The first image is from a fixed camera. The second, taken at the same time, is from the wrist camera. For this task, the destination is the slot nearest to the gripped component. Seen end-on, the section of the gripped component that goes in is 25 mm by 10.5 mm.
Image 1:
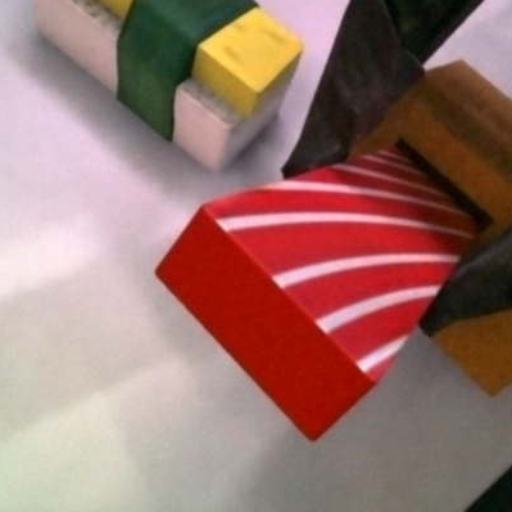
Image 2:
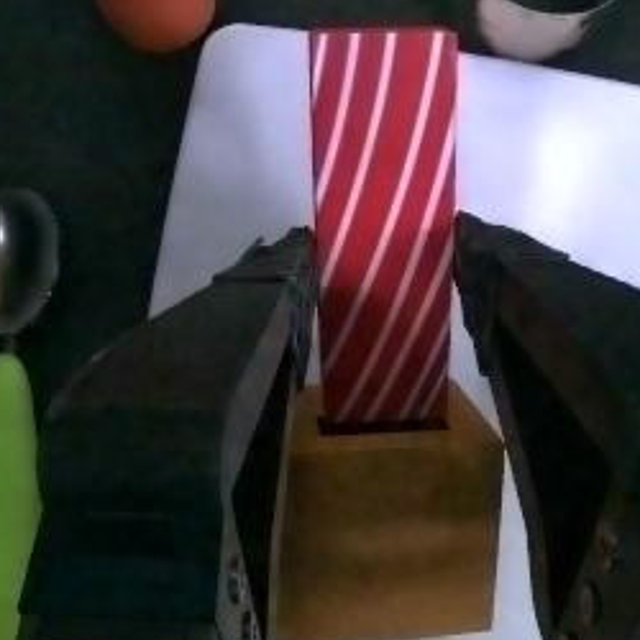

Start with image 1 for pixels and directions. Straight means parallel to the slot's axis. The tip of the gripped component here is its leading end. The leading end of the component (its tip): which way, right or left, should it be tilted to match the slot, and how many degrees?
Right, 9°
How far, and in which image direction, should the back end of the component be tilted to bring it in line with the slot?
9° to the left
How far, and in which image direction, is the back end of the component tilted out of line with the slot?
9° to the right
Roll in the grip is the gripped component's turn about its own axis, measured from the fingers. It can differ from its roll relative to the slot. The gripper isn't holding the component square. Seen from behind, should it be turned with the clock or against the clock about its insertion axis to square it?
It should be turned with the clock.
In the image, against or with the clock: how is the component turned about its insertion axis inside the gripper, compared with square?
against the clock
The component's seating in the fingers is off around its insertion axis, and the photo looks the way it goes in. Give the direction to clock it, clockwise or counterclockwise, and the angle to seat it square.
clockwise, 4°
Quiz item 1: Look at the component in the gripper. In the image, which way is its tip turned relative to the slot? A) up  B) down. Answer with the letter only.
B
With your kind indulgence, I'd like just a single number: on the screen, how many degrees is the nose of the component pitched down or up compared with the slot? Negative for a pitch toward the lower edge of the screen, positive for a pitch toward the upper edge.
-10°
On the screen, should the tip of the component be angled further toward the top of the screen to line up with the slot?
Yes
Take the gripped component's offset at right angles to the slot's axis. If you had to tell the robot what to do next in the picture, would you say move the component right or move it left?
I'd say move it right.
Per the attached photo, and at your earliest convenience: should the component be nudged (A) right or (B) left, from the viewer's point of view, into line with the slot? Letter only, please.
A
